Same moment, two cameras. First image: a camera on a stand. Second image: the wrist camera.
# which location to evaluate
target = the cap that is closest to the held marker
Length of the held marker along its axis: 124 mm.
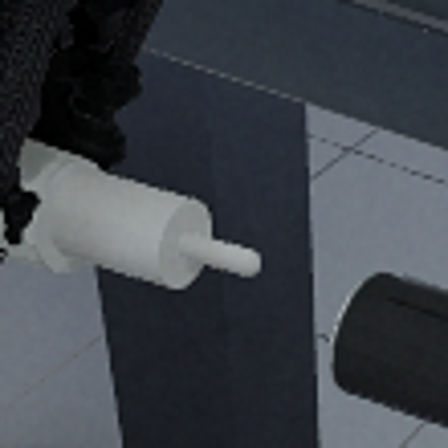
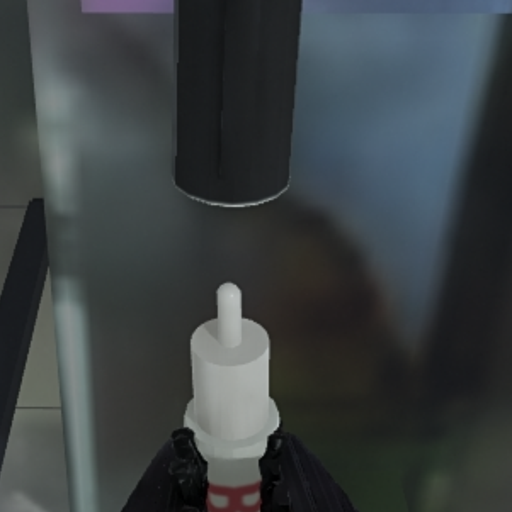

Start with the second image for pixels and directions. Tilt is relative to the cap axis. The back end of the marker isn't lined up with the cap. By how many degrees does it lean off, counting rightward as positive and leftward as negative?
+3°
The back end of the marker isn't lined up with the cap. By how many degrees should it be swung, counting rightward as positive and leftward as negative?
-3°
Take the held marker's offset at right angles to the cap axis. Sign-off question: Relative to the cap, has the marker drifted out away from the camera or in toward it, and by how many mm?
In toward the camera, 2.7 mm
